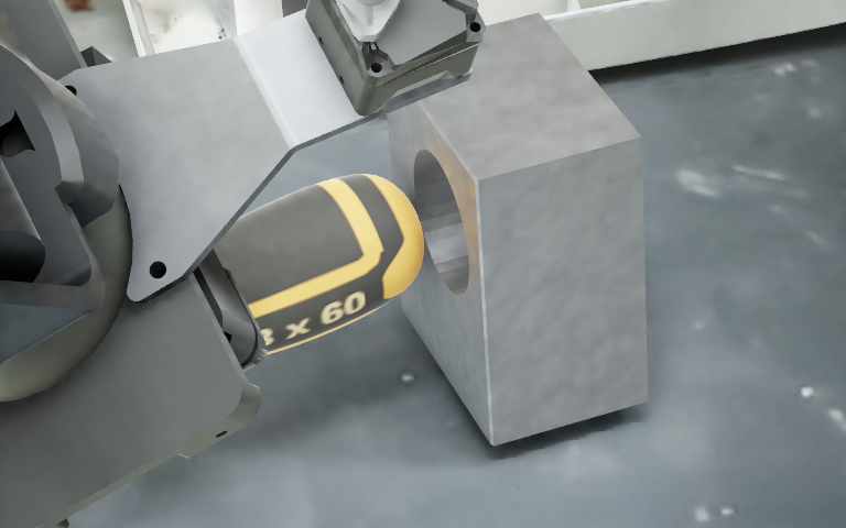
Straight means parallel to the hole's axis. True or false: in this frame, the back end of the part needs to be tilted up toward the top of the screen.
True
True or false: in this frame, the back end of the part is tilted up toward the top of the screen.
False
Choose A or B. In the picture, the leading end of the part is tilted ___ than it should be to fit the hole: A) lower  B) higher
B
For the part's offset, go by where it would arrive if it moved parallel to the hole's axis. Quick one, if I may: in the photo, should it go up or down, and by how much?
Down, 3 mm
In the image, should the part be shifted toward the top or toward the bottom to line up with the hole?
Toward the bottom
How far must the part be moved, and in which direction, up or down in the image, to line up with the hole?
3 mm down
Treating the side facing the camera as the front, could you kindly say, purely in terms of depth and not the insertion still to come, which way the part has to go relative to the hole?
Toward the front
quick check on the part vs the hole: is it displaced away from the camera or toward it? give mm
away from the camera, 15 mm
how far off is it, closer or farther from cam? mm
farther, 15 mm
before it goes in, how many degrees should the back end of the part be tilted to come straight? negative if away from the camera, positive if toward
-2.8°
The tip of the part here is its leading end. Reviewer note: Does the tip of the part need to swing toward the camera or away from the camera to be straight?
The tip needs to swing 2.8° toward the camera.
